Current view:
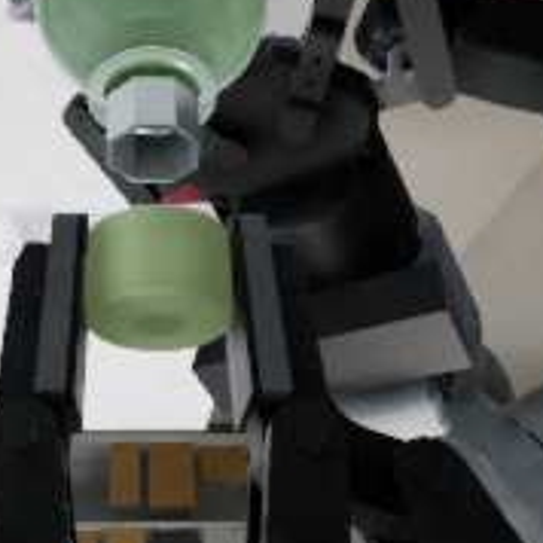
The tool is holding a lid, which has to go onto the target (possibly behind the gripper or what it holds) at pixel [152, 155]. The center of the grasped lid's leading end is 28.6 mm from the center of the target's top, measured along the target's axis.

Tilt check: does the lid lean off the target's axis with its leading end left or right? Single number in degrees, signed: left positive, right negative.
-0.2

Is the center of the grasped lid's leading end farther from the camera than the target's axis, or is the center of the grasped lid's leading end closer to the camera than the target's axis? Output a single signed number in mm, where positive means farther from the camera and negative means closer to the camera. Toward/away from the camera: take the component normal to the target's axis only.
-6.7

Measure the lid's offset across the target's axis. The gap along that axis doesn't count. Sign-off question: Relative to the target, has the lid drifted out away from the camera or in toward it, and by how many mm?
In toward the camera, 6.7 mm

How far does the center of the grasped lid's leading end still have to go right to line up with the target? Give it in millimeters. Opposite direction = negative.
-0.8
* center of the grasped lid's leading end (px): (157, 244)
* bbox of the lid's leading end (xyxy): [86, 204, 229, 277]
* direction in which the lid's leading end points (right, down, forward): [0.00, -0.82, 0.57]
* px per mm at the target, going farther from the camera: 2.6
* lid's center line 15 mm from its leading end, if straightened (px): (159, 311)
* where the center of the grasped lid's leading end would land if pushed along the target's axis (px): (155, 137)
